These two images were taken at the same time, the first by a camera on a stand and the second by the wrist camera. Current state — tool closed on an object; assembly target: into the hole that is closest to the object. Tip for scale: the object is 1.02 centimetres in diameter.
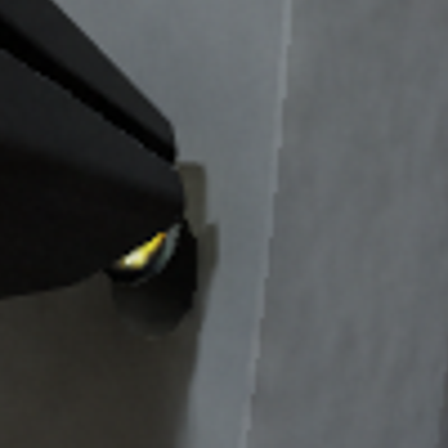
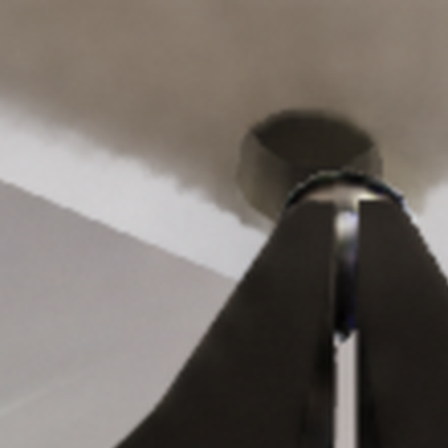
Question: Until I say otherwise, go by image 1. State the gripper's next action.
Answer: Shift the object 3.9 mm down in the image and 1.0 mm away from the camera. Then guide it straight in.
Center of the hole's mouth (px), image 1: [152, 271]
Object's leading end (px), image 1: [148, 222]
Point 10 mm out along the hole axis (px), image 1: [52, 261]
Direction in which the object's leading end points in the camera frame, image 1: [0.81, 0.16, 0.56]
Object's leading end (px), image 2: [347, 217]
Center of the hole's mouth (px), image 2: [308, 170]
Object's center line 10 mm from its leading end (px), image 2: [340, 310]
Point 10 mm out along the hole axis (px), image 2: [298, 261]
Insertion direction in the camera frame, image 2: [0.07, -0.42, 0.90]
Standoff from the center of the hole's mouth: 1.9 mm
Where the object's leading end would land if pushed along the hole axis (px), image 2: [348, 201]
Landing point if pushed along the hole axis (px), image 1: [165, 224]
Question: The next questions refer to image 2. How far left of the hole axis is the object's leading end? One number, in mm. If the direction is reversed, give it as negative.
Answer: -3.2
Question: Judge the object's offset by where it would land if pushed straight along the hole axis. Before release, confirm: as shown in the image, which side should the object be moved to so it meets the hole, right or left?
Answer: Left
